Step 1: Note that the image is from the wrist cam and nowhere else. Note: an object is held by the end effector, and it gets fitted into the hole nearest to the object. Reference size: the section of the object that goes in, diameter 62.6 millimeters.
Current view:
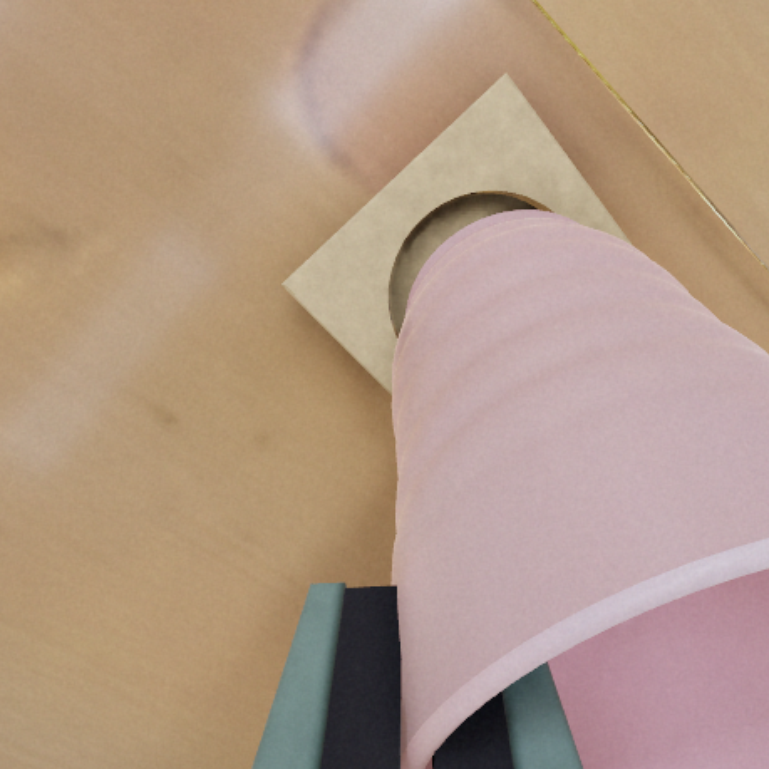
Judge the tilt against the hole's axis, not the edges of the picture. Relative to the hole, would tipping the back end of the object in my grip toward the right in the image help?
No
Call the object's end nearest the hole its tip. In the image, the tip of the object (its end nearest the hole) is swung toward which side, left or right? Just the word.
left
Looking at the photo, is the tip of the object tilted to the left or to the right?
To the left.
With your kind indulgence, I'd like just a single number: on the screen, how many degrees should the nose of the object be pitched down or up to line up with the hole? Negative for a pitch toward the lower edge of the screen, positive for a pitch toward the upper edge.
-19°
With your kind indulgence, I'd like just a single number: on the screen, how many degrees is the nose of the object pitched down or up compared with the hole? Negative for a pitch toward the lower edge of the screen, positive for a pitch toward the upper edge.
+19°
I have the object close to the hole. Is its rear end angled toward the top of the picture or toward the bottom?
Bottom
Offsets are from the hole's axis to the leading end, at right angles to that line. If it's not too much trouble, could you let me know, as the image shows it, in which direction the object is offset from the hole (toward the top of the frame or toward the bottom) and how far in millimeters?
Toward the bottom of the frame, 1.9 mm
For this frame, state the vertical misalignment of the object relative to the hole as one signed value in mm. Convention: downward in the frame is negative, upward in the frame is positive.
-1.9 mm
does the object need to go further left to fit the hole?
yes
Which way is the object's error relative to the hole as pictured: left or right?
Right
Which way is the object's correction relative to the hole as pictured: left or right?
Left
